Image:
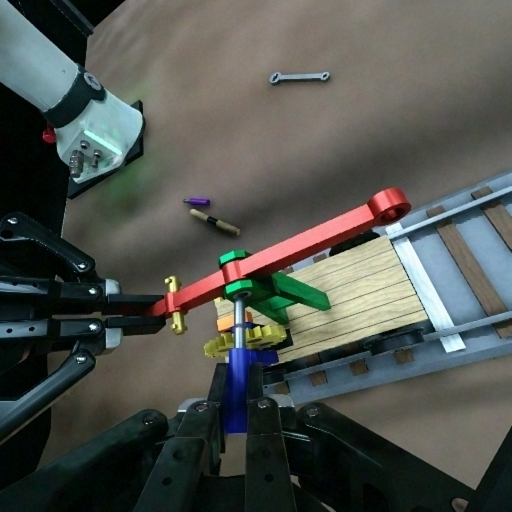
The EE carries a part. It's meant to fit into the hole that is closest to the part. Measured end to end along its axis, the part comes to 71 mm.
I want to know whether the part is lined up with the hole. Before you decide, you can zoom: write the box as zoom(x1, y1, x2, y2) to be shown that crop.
zoom(200, 270, 300, 370)
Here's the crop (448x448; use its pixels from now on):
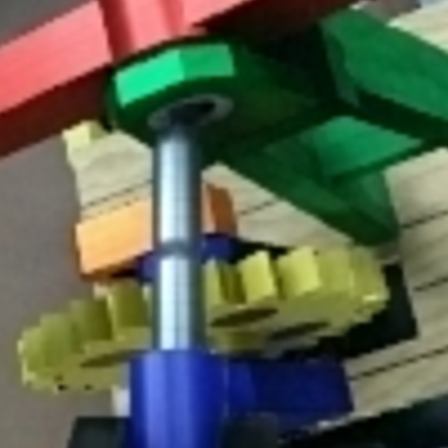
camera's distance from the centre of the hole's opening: 18.3 cm
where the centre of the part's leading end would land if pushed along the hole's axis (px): x=174, y=120

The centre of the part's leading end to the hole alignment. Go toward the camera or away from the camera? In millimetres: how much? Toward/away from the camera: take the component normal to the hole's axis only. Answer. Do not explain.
toward, 1.6 mm
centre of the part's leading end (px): x=176, y=129

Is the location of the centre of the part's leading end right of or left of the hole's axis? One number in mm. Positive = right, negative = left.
-2.3

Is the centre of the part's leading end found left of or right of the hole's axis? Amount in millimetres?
left, 2.3 mm
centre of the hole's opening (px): x=190, y=112
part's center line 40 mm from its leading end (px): x=179, y=432

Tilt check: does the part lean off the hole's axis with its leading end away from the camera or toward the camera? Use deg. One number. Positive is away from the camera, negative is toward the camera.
+5
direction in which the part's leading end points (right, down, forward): [-0.04, -0.85, 0.53]

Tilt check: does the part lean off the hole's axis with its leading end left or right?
right
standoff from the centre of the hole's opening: 1.5 mm
